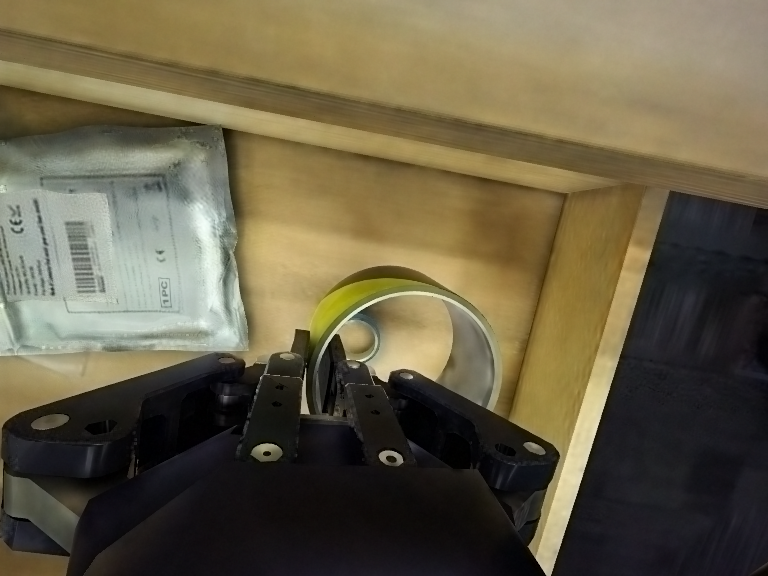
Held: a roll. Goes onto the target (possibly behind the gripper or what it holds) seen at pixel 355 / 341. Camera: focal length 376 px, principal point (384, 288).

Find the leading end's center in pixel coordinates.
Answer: (386, 341)

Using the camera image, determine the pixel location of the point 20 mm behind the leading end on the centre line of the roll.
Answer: (393, 355)

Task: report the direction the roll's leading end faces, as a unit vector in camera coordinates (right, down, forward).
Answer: [-0.18, -0.20, 0.96]

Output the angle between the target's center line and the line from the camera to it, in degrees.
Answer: 19

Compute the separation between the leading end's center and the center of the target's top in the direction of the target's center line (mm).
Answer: 49.7

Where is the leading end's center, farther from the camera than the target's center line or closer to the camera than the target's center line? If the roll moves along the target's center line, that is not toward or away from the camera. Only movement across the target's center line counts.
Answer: closer

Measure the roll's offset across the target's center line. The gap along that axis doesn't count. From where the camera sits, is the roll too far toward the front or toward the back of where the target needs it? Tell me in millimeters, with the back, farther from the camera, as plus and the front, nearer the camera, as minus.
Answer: -18.8 mm

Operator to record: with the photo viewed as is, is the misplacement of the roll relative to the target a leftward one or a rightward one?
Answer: Rightward
